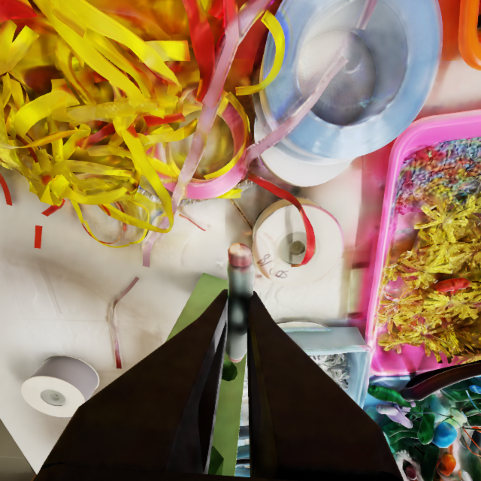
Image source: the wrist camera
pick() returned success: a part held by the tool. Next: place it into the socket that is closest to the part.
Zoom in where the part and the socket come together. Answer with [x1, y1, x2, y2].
[200, 310, 310, 420]
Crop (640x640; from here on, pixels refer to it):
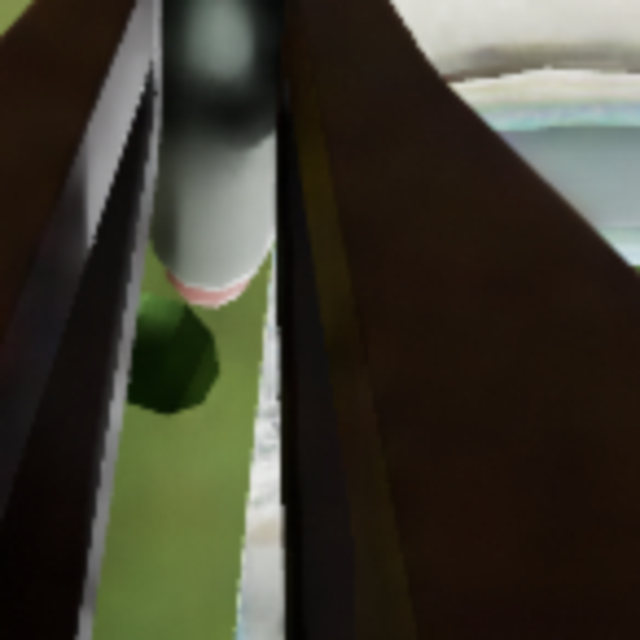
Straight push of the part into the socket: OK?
No. Swing the part's rear end 13.5° right and 9.0° away from the camera, pivoting on its leading end. Shift the part 1.6 mm left and 0.7 mm towards the camera. Then push it straight in.
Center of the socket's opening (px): [158, 351]
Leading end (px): [208, 281]
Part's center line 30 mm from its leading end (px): [219, 53]
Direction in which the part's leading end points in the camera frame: [-0.04, 0.89, 0.45]
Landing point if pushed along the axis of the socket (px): [175, 354]
